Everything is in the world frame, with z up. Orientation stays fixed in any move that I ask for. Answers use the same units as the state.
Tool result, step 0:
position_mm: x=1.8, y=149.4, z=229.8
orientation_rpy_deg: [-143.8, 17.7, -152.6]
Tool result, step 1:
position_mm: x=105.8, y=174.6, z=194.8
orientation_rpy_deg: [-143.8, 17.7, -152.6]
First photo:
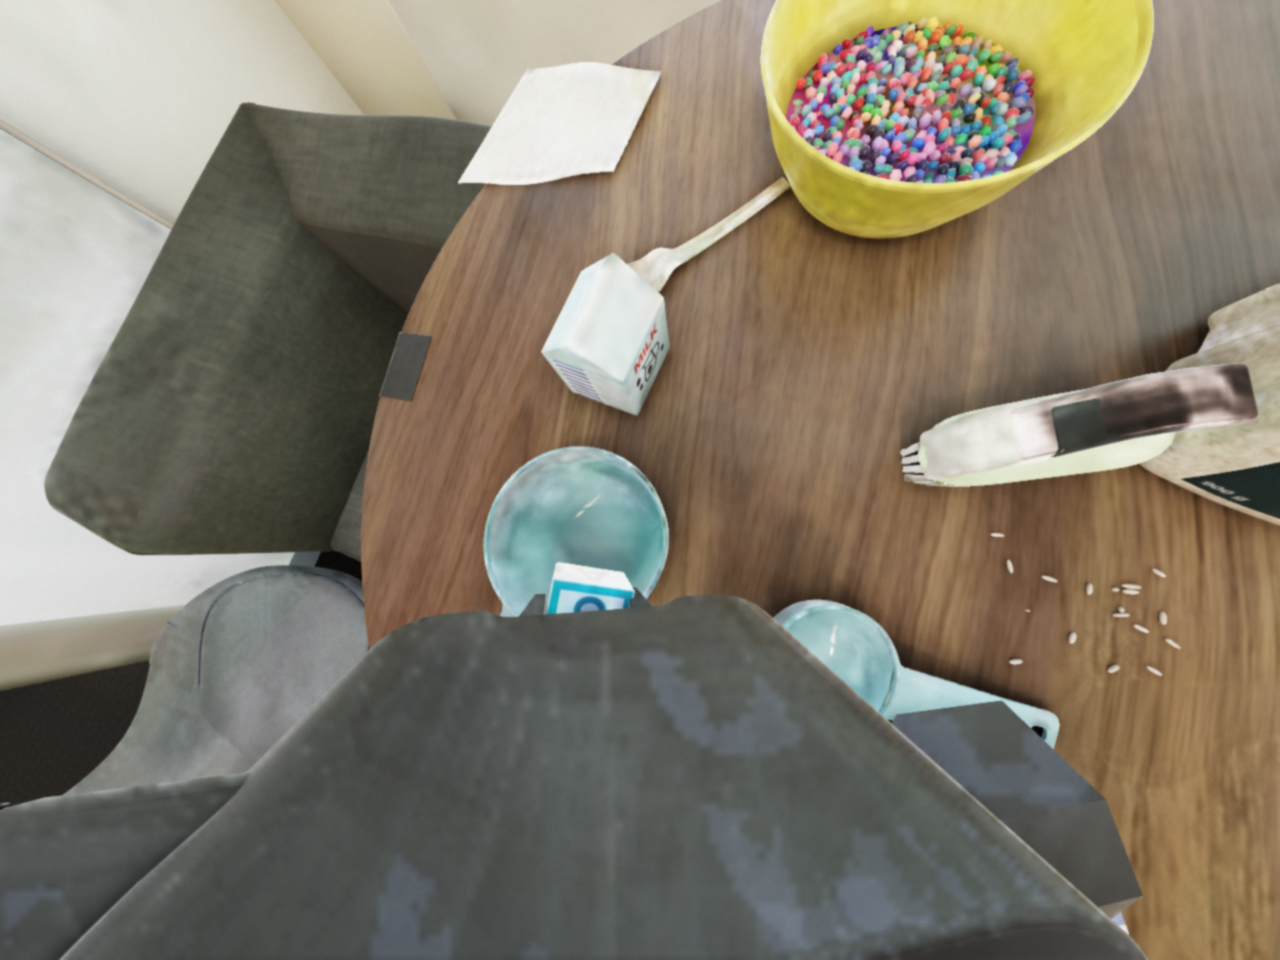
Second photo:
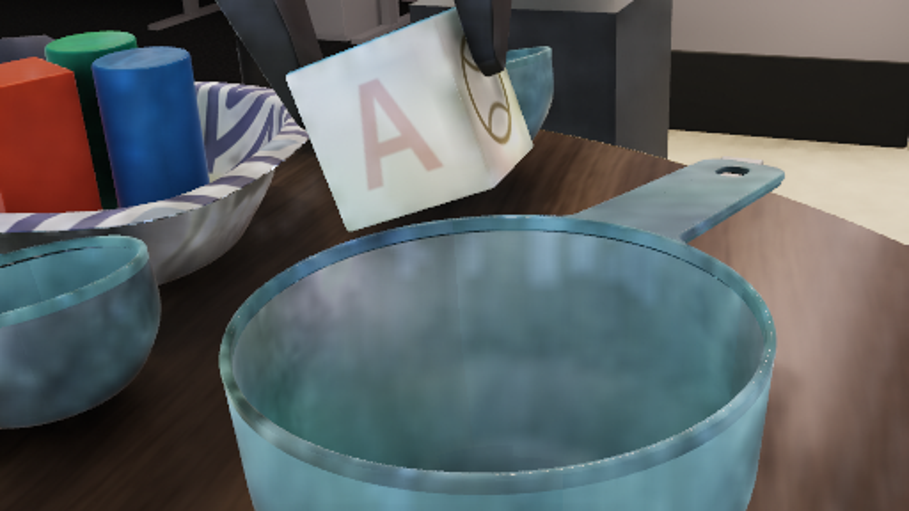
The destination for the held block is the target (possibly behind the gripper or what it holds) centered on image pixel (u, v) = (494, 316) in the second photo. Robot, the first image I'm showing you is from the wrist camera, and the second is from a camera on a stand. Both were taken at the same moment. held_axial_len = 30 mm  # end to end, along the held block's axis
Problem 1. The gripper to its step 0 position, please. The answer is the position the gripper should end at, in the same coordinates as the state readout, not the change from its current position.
x=1.8, y=149.4, z=229.8
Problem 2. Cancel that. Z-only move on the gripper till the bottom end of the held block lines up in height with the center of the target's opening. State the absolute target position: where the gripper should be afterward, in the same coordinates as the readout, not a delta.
x=105.8, y=174.6, z=182.5
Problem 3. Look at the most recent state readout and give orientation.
[-143.8, 17.7, -152.6]
